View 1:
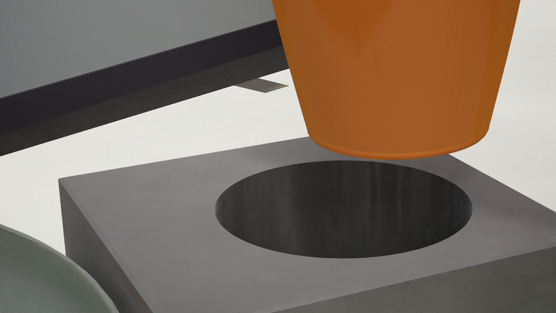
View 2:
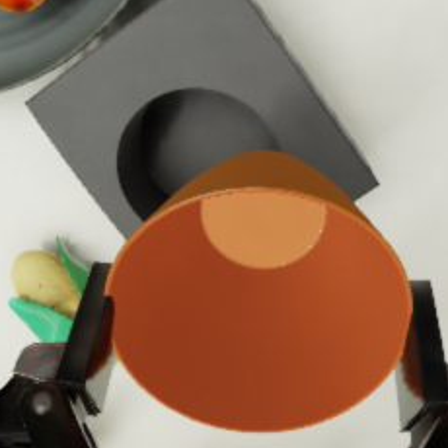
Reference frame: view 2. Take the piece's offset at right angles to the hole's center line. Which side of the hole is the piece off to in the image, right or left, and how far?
Right, 29 mm
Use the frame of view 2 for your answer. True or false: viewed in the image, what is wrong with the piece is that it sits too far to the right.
True
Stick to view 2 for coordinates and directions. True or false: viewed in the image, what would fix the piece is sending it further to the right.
False
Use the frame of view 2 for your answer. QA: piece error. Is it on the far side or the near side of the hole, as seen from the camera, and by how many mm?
Far side, 6 mm
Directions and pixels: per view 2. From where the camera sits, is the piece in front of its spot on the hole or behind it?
behind
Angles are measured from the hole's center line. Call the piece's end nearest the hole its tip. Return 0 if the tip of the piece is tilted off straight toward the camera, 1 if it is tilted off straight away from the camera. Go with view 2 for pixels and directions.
1
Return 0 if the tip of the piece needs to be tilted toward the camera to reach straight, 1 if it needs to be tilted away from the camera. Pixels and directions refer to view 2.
0
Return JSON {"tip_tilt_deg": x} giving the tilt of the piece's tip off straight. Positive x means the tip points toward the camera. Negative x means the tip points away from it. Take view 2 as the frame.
{"tip_tilt_deg": -2}
